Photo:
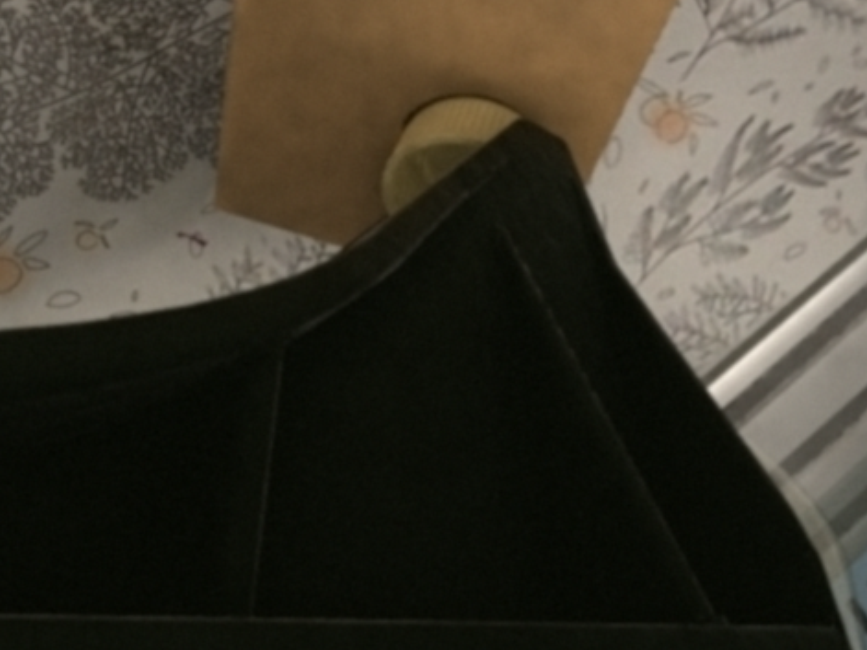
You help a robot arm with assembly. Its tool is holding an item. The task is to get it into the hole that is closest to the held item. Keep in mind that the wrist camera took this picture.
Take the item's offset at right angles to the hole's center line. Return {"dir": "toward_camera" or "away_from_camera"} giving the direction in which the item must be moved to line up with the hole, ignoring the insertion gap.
{"dir": "away_from_camera"}
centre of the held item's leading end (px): (475, 156)
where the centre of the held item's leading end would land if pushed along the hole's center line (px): (478, 144)
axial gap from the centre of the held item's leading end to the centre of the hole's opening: 4.0 mm
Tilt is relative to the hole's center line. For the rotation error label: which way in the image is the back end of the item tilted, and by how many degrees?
Left, 3°
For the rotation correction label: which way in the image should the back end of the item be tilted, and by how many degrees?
Right, 3°
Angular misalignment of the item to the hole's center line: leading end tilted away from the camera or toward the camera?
toward
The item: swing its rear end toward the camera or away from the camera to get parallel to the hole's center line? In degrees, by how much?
2° toward
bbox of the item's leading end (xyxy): [404, 95, 549, 212]
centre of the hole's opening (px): (470, 159)
